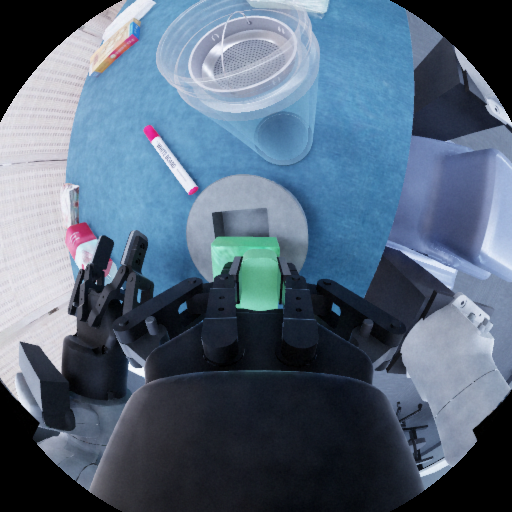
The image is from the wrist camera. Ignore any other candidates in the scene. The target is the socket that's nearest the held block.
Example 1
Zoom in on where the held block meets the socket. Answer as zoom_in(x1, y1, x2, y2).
zoom_in(190, 150, 390, 350)
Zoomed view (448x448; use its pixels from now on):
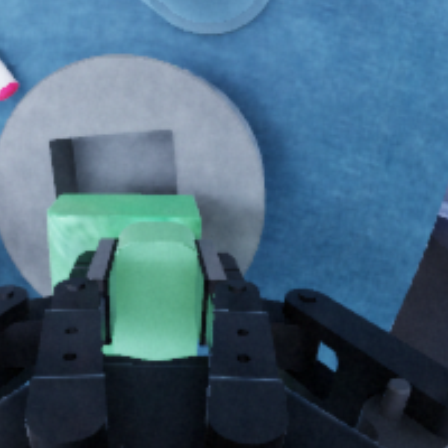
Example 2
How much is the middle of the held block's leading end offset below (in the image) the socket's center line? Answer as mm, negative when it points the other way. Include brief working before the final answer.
Leading end at (127, 261), socket at (115, 203)
Gap along the axis ≈ 12.0 mm
Pushed straight in, it lands at (134, 253)
Its miss has a component of 48.6 px toward the bottom of the picture
Scale that way ≈ 1.99 px/mm
Offset = 48.6 / 1.99 = 24.4 mm
So: 24.4
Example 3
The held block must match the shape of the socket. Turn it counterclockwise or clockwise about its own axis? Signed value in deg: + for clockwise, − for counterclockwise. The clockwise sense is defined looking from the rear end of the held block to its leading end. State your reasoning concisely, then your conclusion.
Across its leading end, its midline runs from (63, 261) to (191, 262)
Matched to the socket, that would run from (64, 266) to (191, 256)
So it's rolled about 6° clockwise
So: -6
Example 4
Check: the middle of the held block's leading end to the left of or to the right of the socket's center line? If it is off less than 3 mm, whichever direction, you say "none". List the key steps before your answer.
Leading end at (127, 261), socket at (115, 203)
Gap along the axis ≈ 12.0 mm
Pushed straight in, it lands at (134, 253)
Its miss has a component of 18.4 px right
Scale that way ≈ 1.99 px/mm
Offset = 18.4 / 1.99 = 9.2 mm
So: Right
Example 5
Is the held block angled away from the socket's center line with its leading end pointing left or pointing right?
Left
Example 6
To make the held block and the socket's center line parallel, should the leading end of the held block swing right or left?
Right
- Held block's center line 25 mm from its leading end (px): (123, 284)
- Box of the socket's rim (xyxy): [48, 128, 183, 268]
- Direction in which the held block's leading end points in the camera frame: [0.02, -0.31, 0.95]
